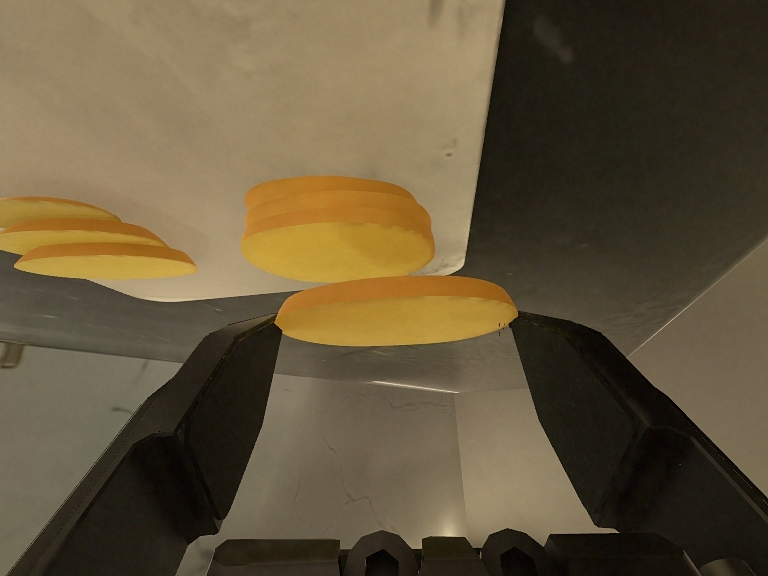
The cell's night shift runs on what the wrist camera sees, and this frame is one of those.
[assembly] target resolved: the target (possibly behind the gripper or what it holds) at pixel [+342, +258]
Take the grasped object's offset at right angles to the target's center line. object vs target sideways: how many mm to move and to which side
18.0 mm, left
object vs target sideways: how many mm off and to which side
18.0 mm, right
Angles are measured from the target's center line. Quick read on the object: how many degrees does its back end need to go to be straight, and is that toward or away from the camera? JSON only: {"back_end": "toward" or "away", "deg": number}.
{"back_end": "away", "deg": 2}
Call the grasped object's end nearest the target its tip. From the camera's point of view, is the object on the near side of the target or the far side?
The near side.
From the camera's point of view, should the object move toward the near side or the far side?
Toward the far side.
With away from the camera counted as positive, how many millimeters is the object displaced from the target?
-18.2 mm
